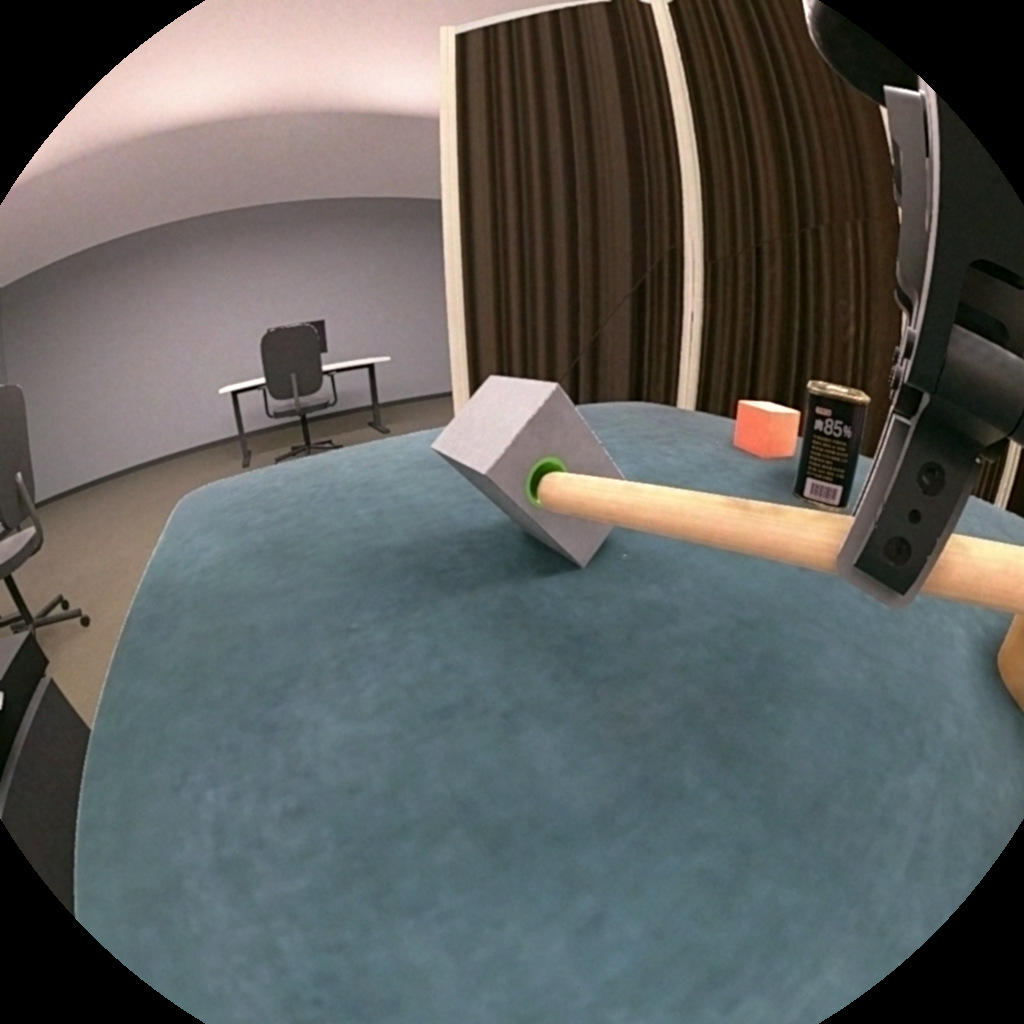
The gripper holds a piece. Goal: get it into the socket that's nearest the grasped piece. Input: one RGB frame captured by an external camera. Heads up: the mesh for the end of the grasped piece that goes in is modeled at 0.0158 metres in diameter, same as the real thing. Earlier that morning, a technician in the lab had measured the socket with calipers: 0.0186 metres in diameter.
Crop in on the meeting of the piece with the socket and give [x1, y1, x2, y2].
[460, 380, 670, 590]
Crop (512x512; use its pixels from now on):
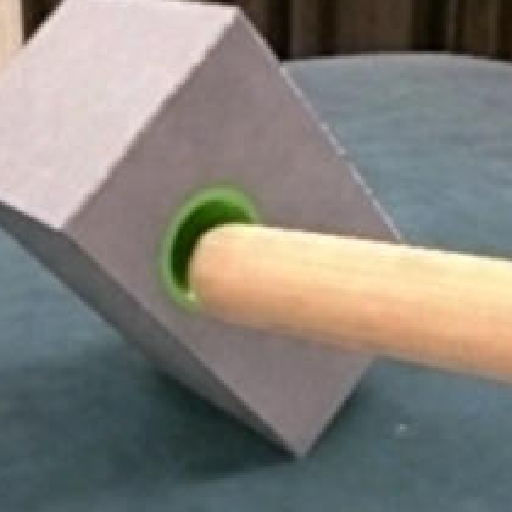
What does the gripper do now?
Swing the piece's tail end 11 deg toward the bottom of the picture, pivoting on its leading end. Move the piece 3 mm toward the top of the picture and 4 mm away from the viewer. Then guide it straight in.
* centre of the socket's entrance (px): [213, 250]
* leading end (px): [214, 269]
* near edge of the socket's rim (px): [175, 233]
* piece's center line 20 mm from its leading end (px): [305, 284]
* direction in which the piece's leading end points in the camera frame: [-0.62, -0.15, 0.77]
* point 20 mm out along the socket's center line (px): [291, 285]
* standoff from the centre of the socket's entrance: 7 mm
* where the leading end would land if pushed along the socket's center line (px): [189, 258]
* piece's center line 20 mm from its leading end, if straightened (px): [295, 308]
